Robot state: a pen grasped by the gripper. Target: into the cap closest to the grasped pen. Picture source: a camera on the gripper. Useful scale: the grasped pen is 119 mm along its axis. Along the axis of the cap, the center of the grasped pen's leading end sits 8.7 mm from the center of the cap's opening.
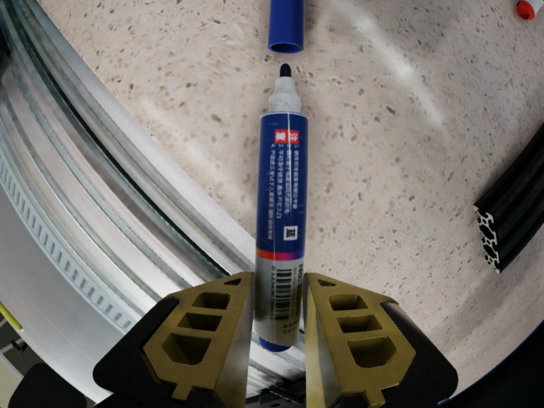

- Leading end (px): (285, 63)
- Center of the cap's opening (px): (285, 48)
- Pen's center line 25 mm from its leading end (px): (284, 120)
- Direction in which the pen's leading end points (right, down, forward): [0.03, -1.00, -0.09]
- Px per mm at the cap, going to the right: 2.3
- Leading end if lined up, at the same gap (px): (284, 66)
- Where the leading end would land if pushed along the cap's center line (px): (286, 44)

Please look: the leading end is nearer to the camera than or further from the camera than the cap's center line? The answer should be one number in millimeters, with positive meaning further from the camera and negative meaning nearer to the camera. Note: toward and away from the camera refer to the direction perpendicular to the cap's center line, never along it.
-5.1

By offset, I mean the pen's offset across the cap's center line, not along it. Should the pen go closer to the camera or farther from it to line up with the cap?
Farther

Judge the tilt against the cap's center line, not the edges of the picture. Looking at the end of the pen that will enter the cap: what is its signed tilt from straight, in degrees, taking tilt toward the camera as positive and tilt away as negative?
-13.5°

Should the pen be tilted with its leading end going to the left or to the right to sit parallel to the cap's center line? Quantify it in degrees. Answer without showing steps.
1.1° right

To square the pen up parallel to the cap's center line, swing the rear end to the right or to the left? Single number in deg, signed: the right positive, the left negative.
-1.1
